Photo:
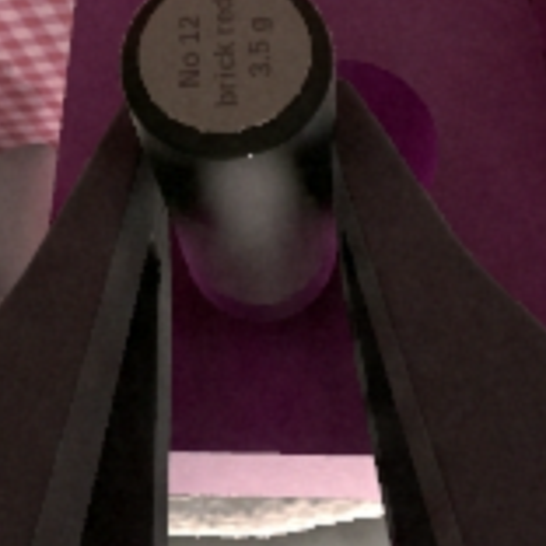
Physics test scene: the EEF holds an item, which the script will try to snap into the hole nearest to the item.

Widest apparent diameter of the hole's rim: 180 px
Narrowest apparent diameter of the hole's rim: 165 px
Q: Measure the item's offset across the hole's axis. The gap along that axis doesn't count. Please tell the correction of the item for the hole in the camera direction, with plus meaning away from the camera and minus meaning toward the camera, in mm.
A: +15.4 mm
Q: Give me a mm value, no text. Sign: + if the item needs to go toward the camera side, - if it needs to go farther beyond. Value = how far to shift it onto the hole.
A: -15.4
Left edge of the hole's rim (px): (261, 138)
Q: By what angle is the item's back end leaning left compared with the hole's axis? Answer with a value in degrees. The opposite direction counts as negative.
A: 1
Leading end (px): (259, 239)
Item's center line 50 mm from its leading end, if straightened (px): (236, 77)
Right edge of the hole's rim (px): (438, 140)
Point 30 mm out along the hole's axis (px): (355, 43)
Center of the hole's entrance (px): (348, 139)
